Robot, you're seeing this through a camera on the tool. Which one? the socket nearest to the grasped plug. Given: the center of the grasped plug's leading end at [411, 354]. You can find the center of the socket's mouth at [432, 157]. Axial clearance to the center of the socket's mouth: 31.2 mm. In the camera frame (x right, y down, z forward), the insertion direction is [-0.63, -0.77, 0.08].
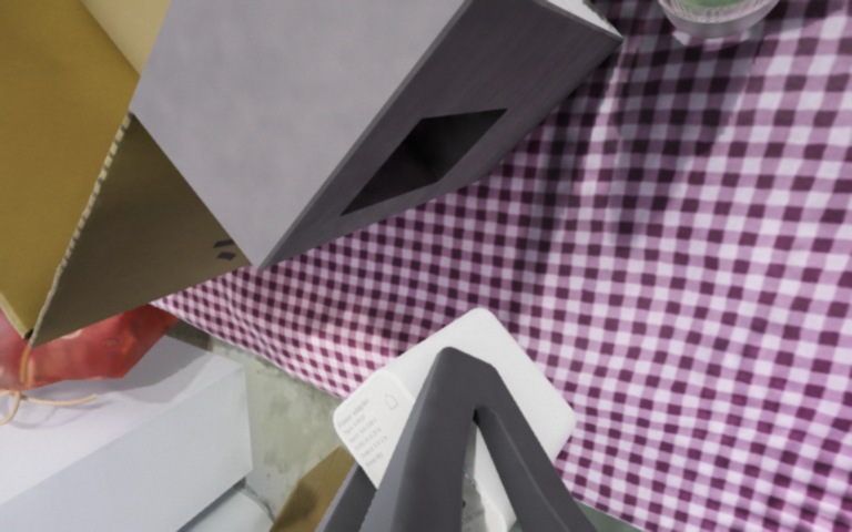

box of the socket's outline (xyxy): [338, 107, 509, 217]
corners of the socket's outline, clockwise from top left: [421, 118], [509, 107], [439, 181], [338, 217]
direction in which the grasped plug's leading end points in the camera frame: [-0.62, -0.76, 0.20]
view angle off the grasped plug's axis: 85°
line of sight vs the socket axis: 76°
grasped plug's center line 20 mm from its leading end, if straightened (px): [462, 417]
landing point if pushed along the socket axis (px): [333, 258]
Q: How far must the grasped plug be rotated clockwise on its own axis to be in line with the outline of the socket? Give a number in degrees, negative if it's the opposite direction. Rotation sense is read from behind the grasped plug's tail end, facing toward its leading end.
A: 1
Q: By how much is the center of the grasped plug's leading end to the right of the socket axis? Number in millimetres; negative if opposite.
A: -33
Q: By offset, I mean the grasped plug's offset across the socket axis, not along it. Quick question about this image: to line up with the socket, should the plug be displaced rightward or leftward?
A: It should be displaced rightward.
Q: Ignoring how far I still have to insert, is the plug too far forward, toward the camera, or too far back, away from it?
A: It's too far back.
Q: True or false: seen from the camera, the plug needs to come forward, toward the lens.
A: True
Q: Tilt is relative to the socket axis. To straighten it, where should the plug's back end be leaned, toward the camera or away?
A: It should be leaned away from the camera.
